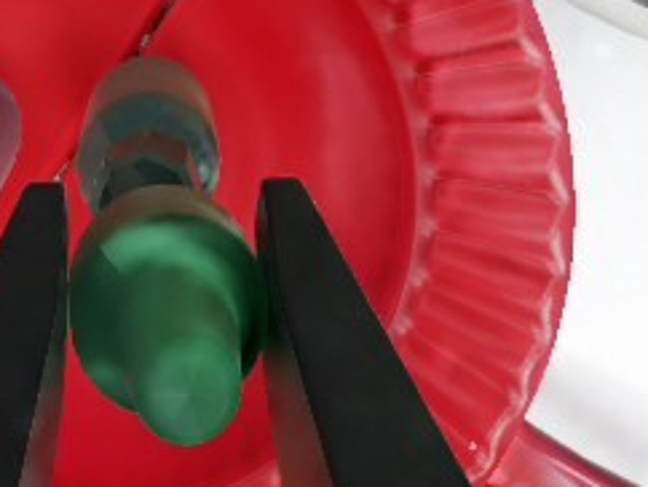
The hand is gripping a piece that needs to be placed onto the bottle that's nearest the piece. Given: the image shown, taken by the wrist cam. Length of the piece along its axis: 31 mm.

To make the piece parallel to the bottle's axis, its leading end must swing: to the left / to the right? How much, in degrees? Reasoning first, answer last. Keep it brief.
Leading end at [160, 274]
30 mm back along its center line: [170, 385]
If it were straight, that would be at [146, 417]
The difference has a component of 20.3 px to the right
At about 12.18 px/mm, that's 20.3 / 12.18 = 1.7 mm
Its tail end leans asin(1.7 / 30) = 3° that way, so its leading end points to the left
=> Right, 3°
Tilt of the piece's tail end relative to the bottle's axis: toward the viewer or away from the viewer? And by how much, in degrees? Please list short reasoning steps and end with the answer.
Leading end at [160, 274]
30 mm back along its center line: [170, 385]
If it were straight, that would be at [146, 417]
The difference has a component of 33.4 px toward the viewer
At about 12.18 px/mm, that's 33.4 / 12.18 = 2.7 mm
Its tail end leans asin(2.7 / 30) = 5° that way, so its leading end points away from the viewer
=> Toward, 5°
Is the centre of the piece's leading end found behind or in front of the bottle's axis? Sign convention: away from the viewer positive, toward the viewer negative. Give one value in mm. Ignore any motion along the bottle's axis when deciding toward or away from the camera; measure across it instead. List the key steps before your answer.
Leading end at [160, 274], bottle at [143, 204]
Gap along the axis ≈ 31.2 mm
Pushed straight on, it lands at [169, 188]
Its miss has a component of 19.9 px toward the viewer
Scale that way ≈ 7.14 px/mm
Offset = 19.9 / 7.14 = 2.8 mm
=> -2.8
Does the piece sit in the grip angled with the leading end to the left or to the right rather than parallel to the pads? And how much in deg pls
0°
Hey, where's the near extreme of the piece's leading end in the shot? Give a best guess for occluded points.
[173, 180]
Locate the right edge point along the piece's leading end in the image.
[252, 287]
